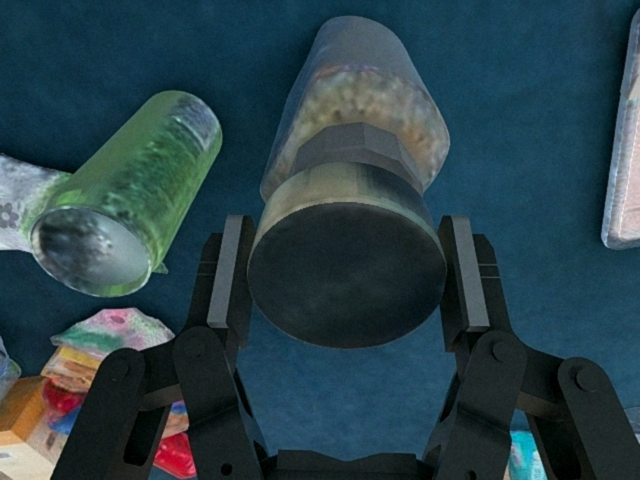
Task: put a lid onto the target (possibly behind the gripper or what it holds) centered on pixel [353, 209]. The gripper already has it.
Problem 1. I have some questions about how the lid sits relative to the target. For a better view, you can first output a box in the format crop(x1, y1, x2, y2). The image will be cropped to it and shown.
crop(250, 80, 500, 330)
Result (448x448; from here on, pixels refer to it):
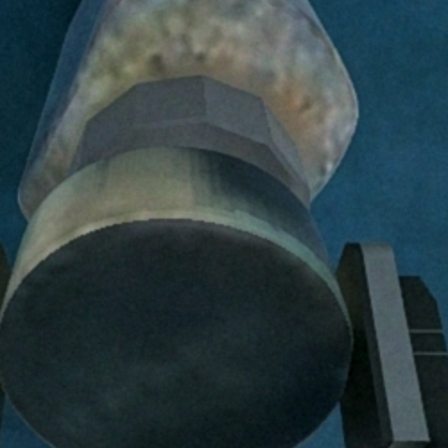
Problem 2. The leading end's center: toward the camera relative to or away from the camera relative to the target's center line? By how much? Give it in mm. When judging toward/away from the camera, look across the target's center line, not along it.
0.4 mm toward
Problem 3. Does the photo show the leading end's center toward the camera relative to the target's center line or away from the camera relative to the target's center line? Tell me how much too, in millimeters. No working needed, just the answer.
0.4 mm toward
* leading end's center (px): [170, 286]
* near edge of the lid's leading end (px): [164, 144]
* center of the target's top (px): [184, 232]
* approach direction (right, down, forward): [0.04, -0.61, 0.79]
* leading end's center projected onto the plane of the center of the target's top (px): [169, 231]
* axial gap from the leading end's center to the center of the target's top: 19.5 mm
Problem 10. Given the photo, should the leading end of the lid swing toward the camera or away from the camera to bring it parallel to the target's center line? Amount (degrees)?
1.1° toward
